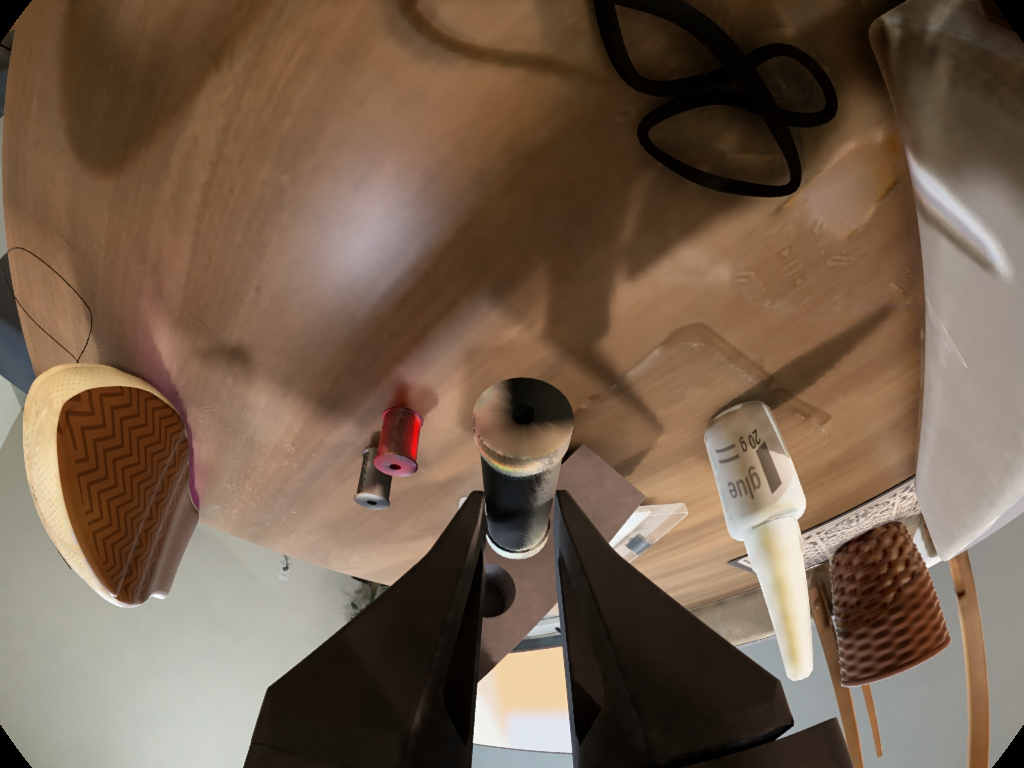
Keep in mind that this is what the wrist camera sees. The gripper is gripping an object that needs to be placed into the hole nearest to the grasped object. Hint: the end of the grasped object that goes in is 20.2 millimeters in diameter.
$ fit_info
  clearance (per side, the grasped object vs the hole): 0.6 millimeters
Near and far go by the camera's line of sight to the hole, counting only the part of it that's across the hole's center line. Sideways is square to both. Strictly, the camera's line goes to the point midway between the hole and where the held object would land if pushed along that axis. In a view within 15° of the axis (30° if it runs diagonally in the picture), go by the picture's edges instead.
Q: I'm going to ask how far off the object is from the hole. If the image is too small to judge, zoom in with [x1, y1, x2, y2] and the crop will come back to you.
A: [420, 360, 700, 640]
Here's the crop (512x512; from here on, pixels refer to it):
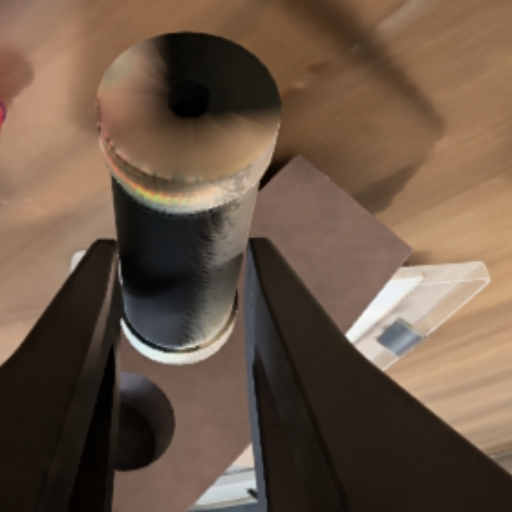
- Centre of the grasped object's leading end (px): (177, 312)
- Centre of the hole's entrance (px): (122, 420)
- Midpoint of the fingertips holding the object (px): (182, 269)
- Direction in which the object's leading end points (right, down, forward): [-0.01, 0.66, 0.75]
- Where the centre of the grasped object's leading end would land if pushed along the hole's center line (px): (152, 359)
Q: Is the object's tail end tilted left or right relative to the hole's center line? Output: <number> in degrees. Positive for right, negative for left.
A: -9
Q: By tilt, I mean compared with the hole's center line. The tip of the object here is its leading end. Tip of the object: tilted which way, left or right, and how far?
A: 9° to the right
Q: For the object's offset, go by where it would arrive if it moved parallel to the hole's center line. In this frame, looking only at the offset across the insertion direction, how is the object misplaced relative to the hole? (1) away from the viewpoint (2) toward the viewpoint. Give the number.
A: 1
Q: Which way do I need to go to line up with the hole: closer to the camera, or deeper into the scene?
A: Closer to the camera.
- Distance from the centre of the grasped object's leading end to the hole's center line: 15.0 mm
